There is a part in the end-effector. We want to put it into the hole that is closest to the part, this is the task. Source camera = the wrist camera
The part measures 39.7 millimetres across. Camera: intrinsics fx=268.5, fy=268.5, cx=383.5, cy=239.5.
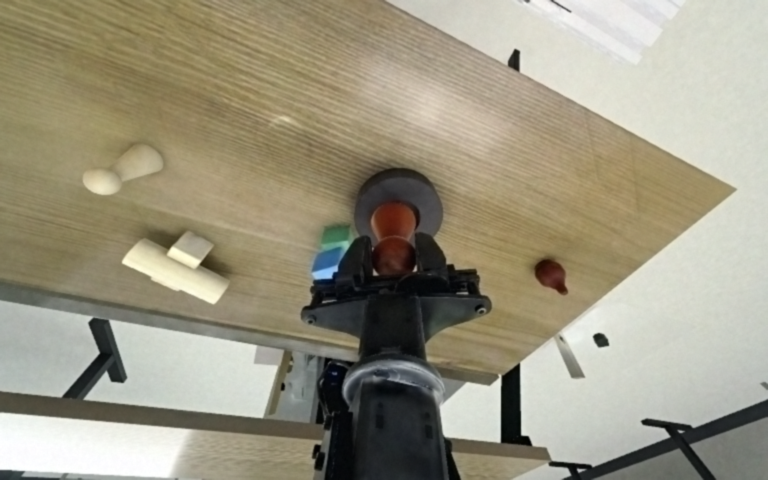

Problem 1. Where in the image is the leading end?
(393, 222)
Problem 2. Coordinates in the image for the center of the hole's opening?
(398, 219)
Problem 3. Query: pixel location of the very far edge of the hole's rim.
(401, 236)
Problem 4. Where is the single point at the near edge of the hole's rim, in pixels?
(396, 200)
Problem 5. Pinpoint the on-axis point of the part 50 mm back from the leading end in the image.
(393, 253)
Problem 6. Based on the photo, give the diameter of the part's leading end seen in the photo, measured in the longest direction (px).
44 px
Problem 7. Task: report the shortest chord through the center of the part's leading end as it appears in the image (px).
39 px
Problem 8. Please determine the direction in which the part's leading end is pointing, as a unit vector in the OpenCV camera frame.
[0.02, -0.51, 0.86]
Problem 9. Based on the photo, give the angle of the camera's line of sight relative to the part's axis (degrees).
27 degrees
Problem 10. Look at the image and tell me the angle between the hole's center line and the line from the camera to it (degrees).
32 degrees
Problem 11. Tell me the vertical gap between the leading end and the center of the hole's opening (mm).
20.5 mm
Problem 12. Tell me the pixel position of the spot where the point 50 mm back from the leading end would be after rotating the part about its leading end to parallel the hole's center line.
(397, 258)
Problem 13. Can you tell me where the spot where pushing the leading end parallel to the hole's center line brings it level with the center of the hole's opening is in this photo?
(391, 211)
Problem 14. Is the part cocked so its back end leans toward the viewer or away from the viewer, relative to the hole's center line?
Toward
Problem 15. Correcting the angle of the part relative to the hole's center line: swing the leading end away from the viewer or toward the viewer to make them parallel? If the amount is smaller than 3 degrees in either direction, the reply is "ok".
Toward
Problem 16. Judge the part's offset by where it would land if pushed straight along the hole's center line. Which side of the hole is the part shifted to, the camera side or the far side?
The camera side, 10.5 mm.
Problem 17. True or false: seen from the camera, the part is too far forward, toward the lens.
True
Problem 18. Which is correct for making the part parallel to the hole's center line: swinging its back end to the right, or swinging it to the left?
Right
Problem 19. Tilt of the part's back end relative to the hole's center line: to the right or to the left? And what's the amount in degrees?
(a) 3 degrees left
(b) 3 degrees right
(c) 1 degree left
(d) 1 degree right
a
